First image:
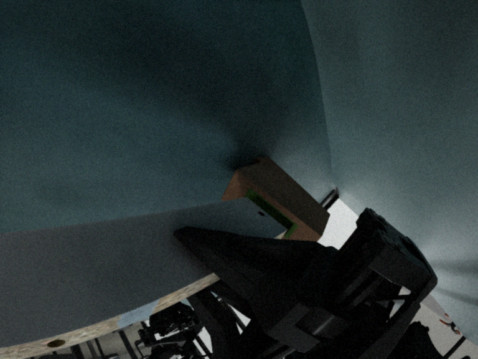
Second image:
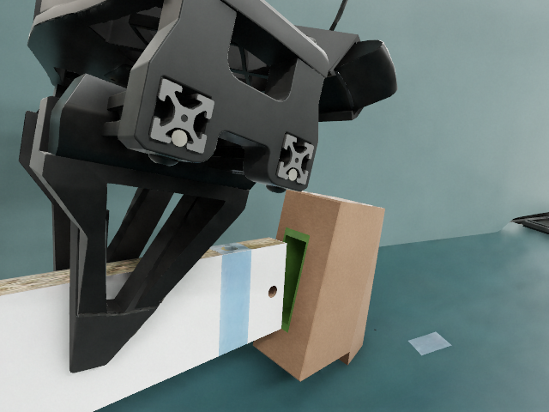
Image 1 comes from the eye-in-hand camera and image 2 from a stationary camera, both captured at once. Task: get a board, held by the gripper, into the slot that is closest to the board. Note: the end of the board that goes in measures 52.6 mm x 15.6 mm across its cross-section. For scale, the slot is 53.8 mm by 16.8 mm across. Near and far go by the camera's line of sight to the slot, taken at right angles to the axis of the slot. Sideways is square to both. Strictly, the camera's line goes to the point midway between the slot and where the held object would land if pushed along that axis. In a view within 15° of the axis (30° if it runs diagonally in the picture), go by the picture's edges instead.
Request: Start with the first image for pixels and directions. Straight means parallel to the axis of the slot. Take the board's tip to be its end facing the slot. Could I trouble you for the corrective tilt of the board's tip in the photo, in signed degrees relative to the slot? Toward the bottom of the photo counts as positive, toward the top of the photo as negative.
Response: -9°
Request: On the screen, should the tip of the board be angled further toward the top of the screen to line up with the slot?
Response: Yes
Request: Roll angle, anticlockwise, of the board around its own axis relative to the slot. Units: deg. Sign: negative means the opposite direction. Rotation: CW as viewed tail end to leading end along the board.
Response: 4
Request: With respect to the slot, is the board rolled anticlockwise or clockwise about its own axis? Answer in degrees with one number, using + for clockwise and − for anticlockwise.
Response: -4
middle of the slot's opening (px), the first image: [268, 213]
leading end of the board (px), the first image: [262, 218]
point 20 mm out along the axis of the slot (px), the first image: [260, 220]
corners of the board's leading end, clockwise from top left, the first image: [246, 197], [287, 229], [279, 241], [240, 209]
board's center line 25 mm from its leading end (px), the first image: [248, 224]
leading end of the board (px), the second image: [275, 282]
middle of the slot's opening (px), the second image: [286, 279]
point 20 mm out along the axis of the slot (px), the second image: [265, 282]
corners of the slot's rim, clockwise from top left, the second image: [285, 234], [306, 242], [287, 324], [268, 312]
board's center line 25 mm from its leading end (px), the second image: [241, 292]
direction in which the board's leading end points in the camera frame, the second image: [0.74, -0.05, 0.67]
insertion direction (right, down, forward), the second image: [0.66, 0.07, 0.75]
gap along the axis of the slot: 13.2 mm
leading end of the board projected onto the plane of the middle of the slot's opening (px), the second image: [288, 280]
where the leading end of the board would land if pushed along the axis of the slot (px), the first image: [268, 214]
